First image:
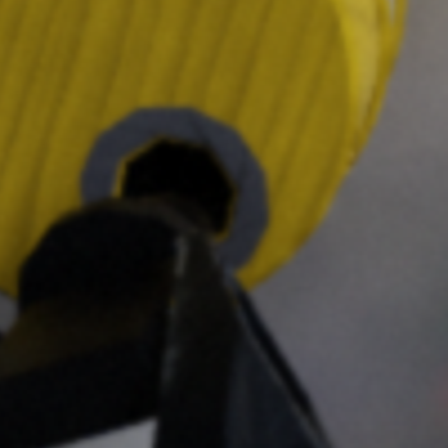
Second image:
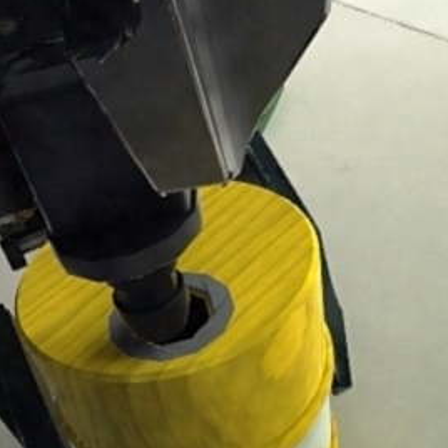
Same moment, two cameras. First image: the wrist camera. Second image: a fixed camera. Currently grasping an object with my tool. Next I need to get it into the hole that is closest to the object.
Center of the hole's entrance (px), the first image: [173, 199]
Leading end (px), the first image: [172, 233]
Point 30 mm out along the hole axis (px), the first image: [101, 297]
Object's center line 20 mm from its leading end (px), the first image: [128, 302]
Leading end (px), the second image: [159, 322]
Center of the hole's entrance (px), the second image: [170, 313]
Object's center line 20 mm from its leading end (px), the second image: [126, 226]
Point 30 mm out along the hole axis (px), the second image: [122, 158]
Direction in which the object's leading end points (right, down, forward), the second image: [0.24, 0.70, 0.67]
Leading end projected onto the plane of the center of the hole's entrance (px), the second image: [161, 328]
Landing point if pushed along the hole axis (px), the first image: [175, 229]
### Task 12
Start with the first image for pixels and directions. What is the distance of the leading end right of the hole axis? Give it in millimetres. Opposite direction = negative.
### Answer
0.3
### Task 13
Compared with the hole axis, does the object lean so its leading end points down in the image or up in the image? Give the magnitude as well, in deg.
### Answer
1° up
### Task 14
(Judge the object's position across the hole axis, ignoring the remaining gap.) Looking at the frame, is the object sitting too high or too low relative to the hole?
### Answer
Too low
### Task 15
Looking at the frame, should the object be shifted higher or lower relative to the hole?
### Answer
Higher
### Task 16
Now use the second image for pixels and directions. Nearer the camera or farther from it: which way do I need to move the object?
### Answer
Farther from it.
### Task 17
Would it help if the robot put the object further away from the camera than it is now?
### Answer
Yes
